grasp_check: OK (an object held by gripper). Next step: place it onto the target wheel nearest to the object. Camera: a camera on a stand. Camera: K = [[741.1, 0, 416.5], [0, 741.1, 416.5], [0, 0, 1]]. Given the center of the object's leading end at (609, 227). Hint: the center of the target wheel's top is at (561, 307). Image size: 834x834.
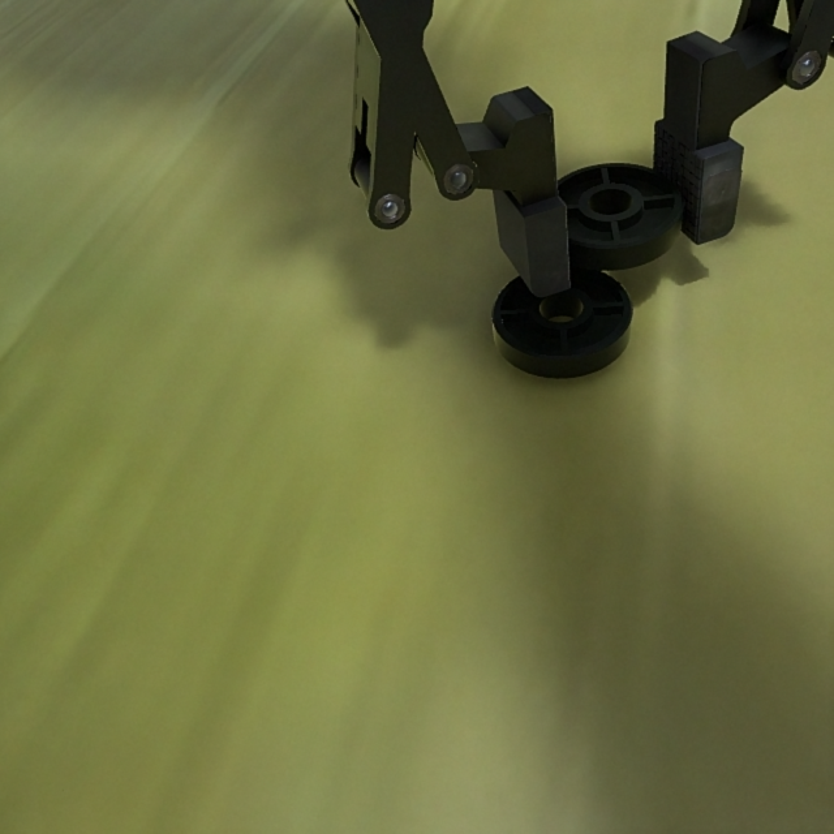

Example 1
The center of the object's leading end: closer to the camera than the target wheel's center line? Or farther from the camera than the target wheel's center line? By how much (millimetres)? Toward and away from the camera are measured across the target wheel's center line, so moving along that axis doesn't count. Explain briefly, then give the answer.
Bottom at (609, 227), target wheel at (561, 307)
Gap along the axis ≈ 5.9 mm
Pushed straight on, it lands at (608, 251)
Its miss has a component of 55.0 px farther from the camera
Scale that way ≈ 3.32 px/mm
Offset = 55.0 / 3.32 = 16.6 mm
=> 16.6 mm farther

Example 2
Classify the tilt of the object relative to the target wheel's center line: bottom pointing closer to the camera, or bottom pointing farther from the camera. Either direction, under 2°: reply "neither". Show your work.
If it were straight, the object would be seen about 53° from end-on
It's seen about 53° from end-on
Its top leans 53 - 53 = 0°
=> neither

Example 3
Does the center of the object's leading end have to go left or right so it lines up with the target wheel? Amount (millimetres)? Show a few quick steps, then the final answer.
Bottom at (609, 227), target wheel at (561, 307)
Gap along the axis ≈ 5.9 mm
Pushed straight on, it lands at (608, 251)
Its miss has a component of 45.6 px right
Scale that way ≈ 5.16 px/mm
Offset = 45.6 / 5.16 = 8.8 mm
=> 8.8 mm left
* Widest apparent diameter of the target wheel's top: 143 px
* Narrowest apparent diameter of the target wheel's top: 95 px
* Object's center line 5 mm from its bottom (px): (610, 206)
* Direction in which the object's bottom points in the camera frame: [0.17, 0.62, 0.76]
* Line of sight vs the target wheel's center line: 48°
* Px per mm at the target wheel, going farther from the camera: 3.5
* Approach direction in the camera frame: [0.15, 0.63, 0.76]
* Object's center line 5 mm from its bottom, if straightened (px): (610, 206)
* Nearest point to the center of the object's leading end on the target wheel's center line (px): (560, 284)
